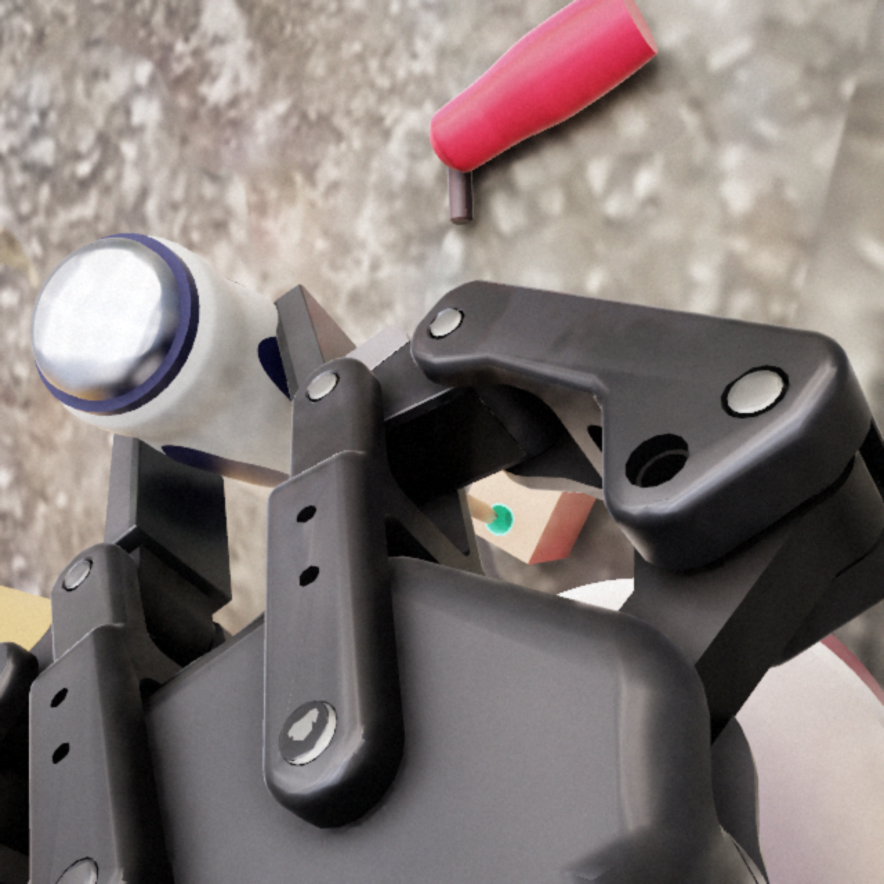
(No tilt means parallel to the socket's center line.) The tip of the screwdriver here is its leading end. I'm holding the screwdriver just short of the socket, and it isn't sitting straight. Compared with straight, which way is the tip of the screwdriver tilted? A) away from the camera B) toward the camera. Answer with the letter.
A
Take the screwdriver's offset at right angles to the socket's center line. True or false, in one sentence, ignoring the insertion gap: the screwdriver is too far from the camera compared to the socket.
True, it is too far from the camera.
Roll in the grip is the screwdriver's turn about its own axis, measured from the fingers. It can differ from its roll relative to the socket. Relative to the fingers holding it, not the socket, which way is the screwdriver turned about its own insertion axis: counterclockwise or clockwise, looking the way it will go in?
Counterclockwise
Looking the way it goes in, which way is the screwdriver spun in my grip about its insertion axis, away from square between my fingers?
Counterclockwise
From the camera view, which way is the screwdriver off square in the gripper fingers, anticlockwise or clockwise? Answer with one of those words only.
anticlockwise
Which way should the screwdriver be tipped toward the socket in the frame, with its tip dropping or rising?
rising
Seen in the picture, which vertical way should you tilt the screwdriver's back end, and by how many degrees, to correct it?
Down, 9°
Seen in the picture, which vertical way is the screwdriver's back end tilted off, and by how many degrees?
Up, 9°
